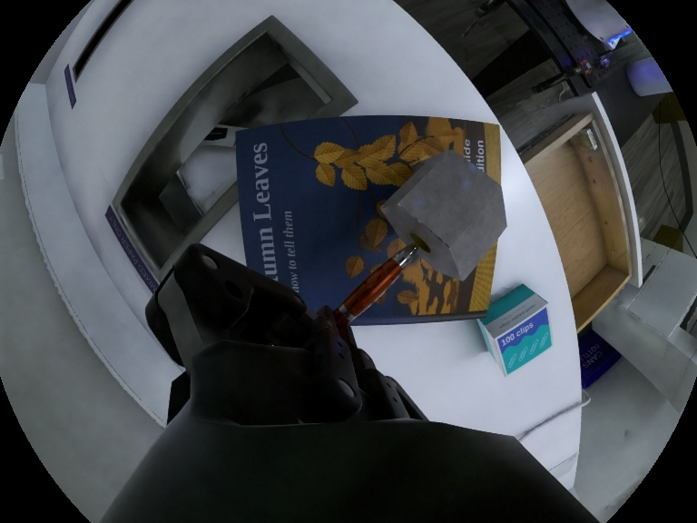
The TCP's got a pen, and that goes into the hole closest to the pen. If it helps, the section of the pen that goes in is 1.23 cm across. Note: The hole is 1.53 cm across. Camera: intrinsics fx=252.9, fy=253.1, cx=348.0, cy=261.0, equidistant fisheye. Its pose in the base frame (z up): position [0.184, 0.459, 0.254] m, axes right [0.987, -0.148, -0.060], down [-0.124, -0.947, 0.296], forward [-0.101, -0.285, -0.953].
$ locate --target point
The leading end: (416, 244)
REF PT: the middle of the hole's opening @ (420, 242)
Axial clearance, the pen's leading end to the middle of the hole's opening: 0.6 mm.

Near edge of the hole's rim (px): (422, 240)
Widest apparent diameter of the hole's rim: 28 px
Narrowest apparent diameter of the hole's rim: 7 px
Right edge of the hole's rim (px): (430, 252)
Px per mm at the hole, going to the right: 1.8
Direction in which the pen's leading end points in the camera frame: [0.70, -0.70, -0.14]
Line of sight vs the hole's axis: 76 degrees
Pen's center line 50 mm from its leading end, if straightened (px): (354, 308)
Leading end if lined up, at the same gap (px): (419, 243)
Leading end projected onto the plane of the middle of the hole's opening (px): (417, 243)

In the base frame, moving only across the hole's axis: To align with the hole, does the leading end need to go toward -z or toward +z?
+z

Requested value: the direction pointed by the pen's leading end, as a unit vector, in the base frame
[0.80, 0.59, -0.11]

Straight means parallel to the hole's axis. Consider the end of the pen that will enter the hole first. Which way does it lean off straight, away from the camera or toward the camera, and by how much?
Toward the camera, 8°

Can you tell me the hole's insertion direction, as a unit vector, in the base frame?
[0.78, 0.57, -0.25]

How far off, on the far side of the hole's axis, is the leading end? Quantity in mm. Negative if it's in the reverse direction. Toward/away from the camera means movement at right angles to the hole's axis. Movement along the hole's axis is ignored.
5.4
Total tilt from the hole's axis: 8 degrees
